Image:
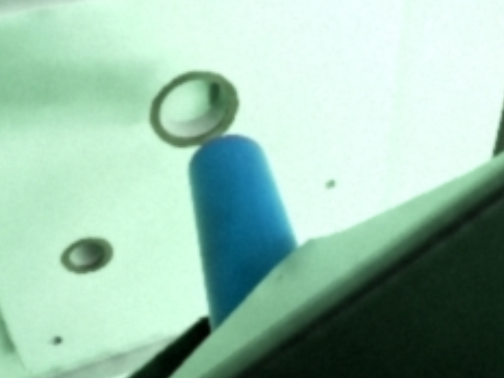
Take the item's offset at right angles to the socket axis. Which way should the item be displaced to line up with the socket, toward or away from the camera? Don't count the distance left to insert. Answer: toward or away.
away

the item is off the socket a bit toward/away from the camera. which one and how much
toward, 5.0 mm

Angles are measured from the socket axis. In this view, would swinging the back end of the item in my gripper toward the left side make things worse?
Yes

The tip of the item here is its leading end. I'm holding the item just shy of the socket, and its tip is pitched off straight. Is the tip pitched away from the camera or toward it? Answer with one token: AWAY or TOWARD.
AWAY

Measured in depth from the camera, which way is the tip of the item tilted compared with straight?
Away from the camera

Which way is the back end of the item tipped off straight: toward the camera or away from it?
The back end is tipped toward the camera.
